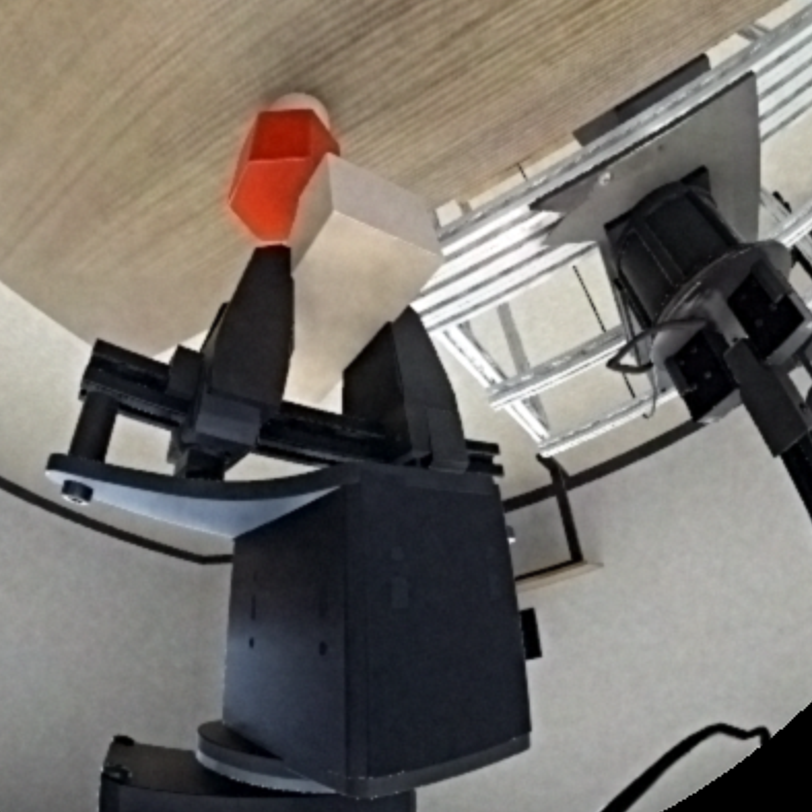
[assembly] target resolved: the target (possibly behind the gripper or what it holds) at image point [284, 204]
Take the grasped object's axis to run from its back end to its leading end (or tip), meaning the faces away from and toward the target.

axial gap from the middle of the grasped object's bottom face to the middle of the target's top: 3.99 cm

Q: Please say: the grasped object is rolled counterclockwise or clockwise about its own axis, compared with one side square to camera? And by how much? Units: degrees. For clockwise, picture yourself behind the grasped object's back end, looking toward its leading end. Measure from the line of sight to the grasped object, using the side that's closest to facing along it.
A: 30° clockwise

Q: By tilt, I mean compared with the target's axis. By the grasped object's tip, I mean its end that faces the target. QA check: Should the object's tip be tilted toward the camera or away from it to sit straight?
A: The tip should be tilted 5° toward the camera.

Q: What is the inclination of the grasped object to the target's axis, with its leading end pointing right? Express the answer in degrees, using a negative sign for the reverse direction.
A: -1
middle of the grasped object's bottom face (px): (319, 257)

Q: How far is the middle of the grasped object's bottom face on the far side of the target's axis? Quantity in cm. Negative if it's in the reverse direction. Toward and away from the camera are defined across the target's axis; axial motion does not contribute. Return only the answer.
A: -1.12

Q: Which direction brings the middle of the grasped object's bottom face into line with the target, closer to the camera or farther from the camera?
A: farther
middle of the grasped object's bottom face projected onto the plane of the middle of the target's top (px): (319, 181)
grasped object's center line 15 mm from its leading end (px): (321, 292)
